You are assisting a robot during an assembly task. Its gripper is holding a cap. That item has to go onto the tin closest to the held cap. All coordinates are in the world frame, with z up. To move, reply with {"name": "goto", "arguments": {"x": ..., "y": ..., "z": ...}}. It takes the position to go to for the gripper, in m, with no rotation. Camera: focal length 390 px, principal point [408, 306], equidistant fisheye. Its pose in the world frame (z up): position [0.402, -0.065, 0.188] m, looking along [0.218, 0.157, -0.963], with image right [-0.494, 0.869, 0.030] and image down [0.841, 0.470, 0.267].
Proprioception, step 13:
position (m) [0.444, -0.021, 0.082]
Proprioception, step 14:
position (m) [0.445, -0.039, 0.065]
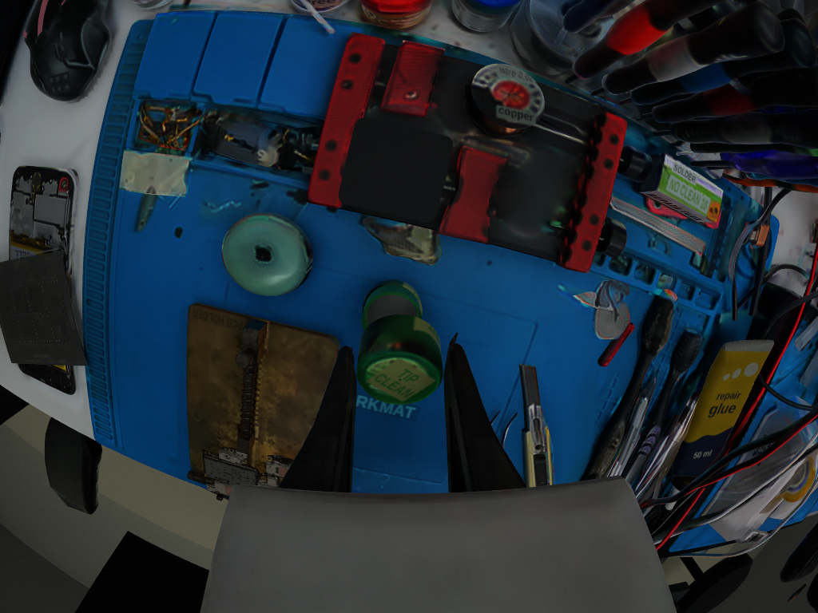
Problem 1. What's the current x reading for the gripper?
0.445

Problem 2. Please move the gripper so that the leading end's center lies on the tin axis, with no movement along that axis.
{"name": "goto", "arguments": {"x": 0.445, "y": -0.043, "z": 0.065}}

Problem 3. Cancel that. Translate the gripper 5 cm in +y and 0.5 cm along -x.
{"name": "goto", "arguments": {"x": 0.440, "y": 0.011, "z": 0.065}}

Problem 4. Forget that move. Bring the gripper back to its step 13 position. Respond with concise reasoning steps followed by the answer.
Now at [0.445, -0.039, 0.065]
Move by [-0.001, 0.018, 0.017]
x: 0.445 - 0.001 = 0.444
y: -0.039 + 0.018 = -0.021
z: 0.065 + 0.017 = 0.082
So: {"name": "goto", "arguments": {"x": 0.444, "y": -0.021, "z": 0.082}}
